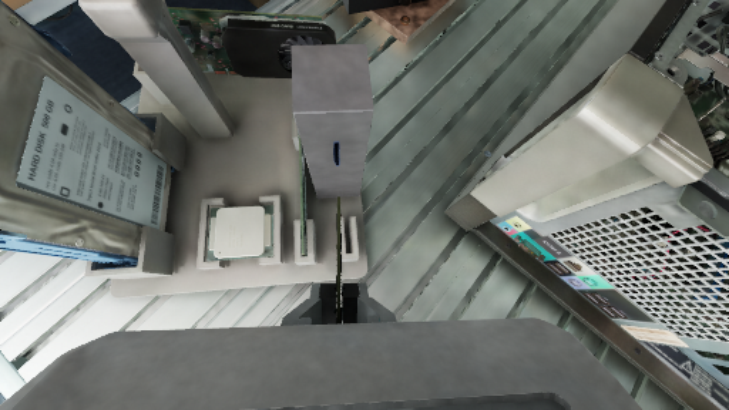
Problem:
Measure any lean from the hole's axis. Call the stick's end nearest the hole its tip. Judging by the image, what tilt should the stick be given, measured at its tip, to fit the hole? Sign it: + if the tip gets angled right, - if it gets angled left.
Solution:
-4.0°
